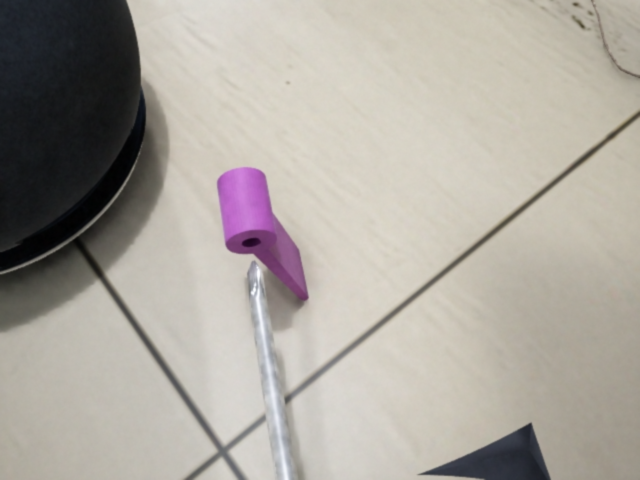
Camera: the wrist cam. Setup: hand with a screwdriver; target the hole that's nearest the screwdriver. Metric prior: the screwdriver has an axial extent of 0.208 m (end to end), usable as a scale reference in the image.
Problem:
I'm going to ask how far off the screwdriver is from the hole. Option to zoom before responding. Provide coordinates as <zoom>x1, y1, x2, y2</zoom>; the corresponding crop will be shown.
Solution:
<zoom>180, 230, 310, 360</zoom>
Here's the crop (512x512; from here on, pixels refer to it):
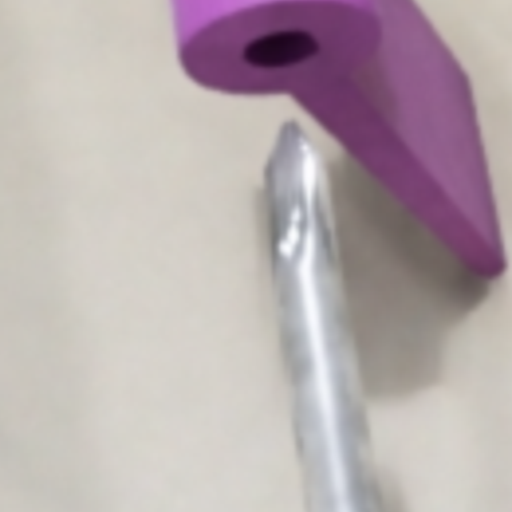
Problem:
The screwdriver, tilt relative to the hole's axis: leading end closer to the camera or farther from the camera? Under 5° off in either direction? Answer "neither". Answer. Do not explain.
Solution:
Farther
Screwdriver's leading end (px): (289, 124)
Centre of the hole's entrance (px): (282, 49)
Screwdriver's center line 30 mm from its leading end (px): (339, 441)
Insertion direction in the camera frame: [-0.20, -0.87, 0.45]
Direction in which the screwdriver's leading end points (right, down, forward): [-0.19, -0.76, 0.62]
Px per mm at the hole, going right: 12.1
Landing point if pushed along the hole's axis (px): (277, 49)
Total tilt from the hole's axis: 12°
